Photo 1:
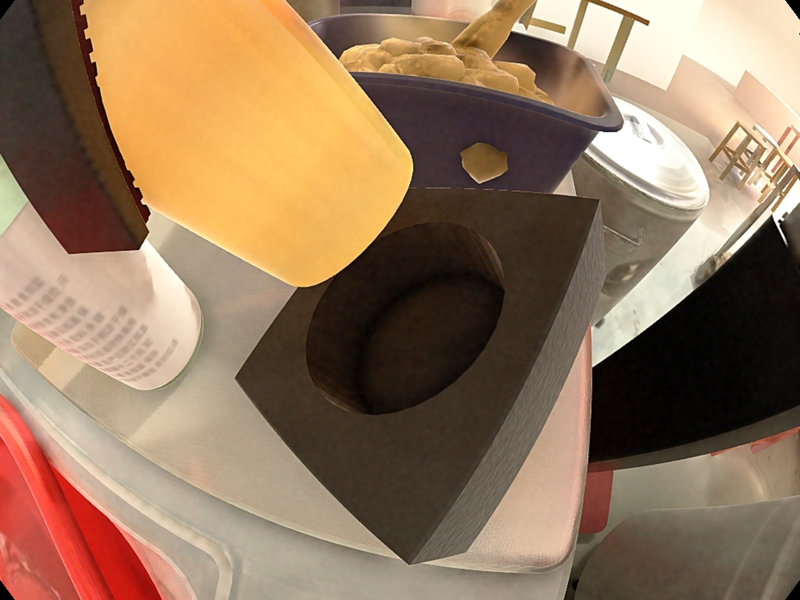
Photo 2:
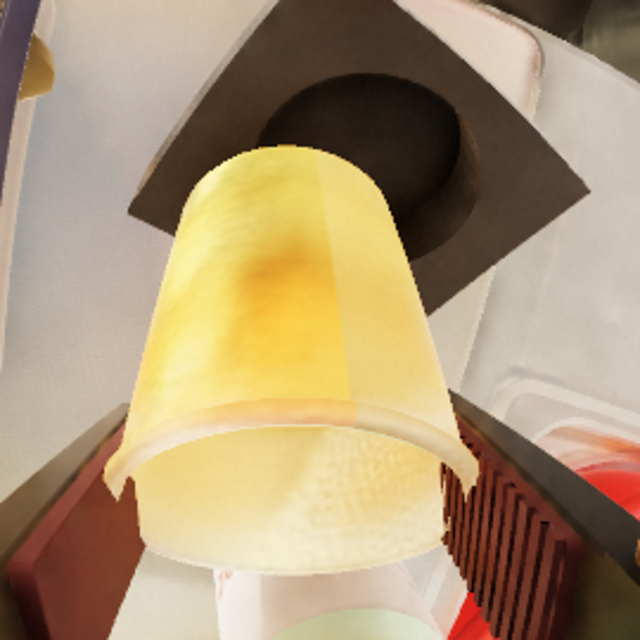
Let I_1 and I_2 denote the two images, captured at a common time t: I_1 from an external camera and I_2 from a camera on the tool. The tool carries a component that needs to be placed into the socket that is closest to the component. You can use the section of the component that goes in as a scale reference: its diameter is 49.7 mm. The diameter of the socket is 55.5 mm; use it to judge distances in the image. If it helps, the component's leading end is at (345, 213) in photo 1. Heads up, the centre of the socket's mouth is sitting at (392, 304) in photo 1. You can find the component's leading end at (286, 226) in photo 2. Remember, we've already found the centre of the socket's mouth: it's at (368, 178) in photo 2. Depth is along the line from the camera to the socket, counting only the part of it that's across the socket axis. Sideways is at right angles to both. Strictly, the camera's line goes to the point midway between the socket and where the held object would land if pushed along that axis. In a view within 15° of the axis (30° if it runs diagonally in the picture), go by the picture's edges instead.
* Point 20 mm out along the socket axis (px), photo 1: (344, 251)
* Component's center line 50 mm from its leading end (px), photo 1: (192, 86)
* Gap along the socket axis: 17.4 mm
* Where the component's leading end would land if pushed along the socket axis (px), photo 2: (287, 192)
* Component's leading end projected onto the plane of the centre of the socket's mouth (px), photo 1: (379, 256)
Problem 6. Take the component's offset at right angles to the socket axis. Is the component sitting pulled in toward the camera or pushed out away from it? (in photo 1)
Pushed out away from the camera, 19.1 mm.
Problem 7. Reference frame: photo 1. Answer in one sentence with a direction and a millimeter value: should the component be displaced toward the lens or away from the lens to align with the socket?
It should be displaced 19.1 mm toward the lens.
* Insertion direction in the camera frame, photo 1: [0.48, 0.56, 0.68]
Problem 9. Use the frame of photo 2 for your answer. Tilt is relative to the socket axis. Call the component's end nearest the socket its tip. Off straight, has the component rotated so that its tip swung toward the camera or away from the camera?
Toward the camera
